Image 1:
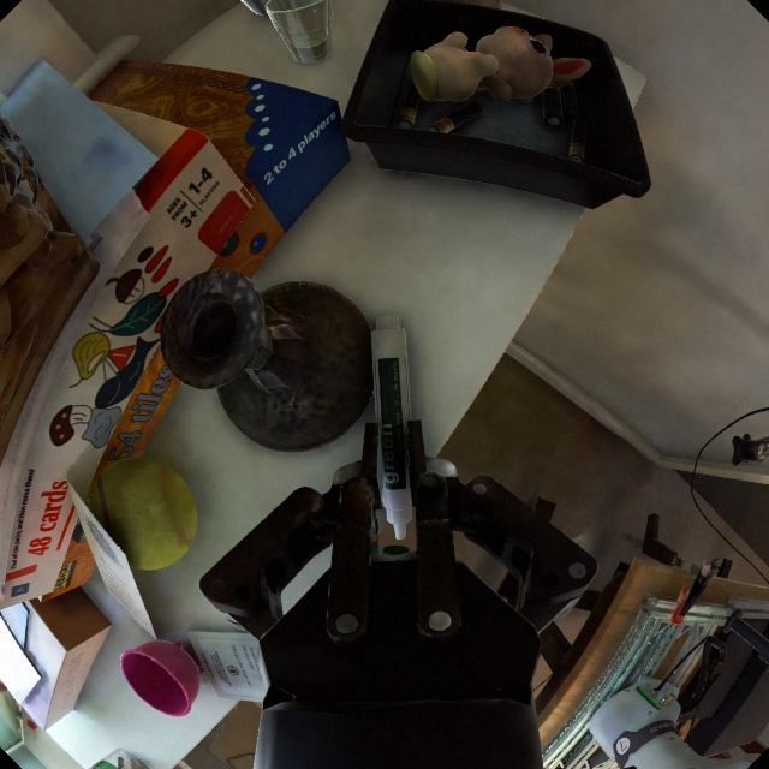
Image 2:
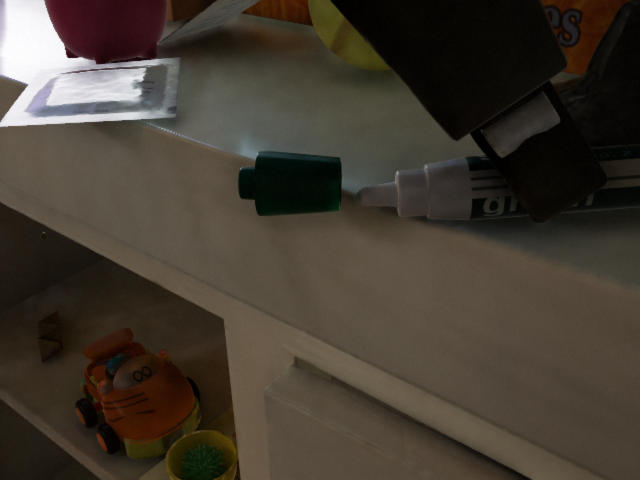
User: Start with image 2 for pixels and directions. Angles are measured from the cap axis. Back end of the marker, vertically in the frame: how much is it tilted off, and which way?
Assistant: 5°, up
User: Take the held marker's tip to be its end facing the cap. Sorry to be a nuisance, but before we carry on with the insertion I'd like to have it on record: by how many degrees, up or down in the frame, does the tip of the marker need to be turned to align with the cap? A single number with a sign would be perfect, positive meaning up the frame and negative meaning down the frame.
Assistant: +5°
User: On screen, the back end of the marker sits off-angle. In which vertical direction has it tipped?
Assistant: Up
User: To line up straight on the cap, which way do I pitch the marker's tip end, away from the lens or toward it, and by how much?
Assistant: Away from the lens, 2°
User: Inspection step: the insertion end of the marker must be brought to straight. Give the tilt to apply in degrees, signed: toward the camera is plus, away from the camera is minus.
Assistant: -2°
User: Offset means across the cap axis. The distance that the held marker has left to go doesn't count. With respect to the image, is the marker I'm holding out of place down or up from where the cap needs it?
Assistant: down
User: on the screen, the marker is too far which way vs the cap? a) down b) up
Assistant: a
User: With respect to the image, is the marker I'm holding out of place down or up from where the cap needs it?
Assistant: down
